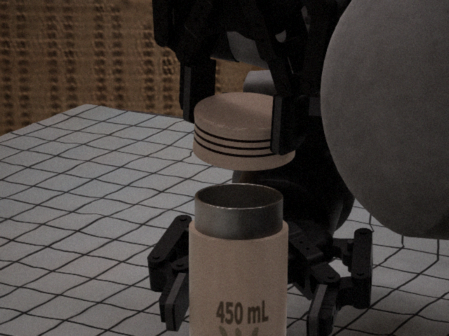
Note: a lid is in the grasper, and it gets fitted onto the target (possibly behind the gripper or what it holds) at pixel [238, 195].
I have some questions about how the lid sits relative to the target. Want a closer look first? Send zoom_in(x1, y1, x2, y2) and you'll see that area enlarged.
zoom_in(170, 90, 350, 270)
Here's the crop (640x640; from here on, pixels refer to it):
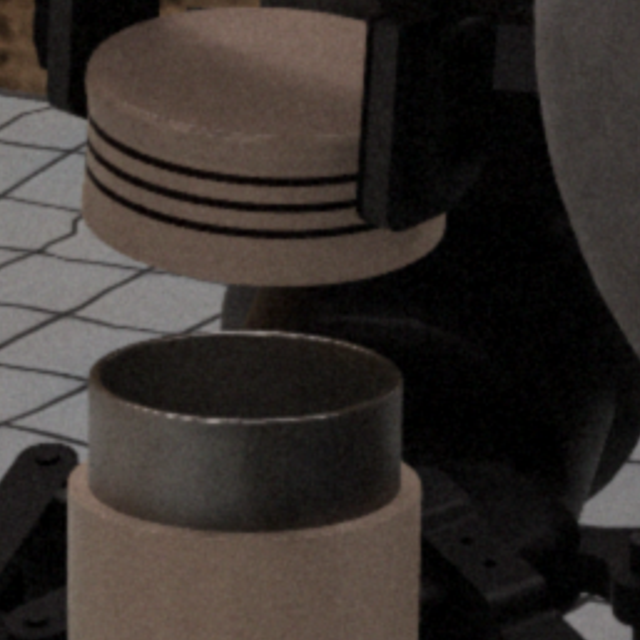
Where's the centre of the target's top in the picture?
[245, 373]
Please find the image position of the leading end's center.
[263, 214]
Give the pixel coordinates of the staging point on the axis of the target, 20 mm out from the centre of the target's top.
[246, 264]
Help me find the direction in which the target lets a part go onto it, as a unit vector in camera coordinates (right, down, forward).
[0.00, 0.96, 0.28]
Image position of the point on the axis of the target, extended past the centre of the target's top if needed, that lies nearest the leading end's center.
[246, 206]
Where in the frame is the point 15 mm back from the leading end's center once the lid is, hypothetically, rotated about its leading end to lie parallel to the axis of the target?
[263, 130]
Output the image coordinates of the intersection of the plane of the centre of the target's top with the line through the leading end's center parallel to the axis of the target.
[261, 382]
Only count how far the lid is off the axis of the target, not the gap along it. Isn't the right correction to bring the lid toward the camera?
No
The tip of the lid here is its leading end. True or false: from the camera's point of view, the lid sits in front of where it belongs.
True
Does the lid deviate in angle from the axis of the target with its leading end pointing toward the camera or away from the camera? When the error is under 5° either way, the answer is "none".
away
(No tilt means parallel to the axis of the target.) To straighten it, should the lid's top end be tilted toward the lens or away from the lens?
Away from the lens, 7 degrees.
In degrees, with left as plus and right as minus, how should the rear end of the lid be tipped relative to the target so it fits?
+2°
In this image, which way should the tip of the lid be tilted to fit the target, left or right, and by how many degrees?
Right, 2 degrees
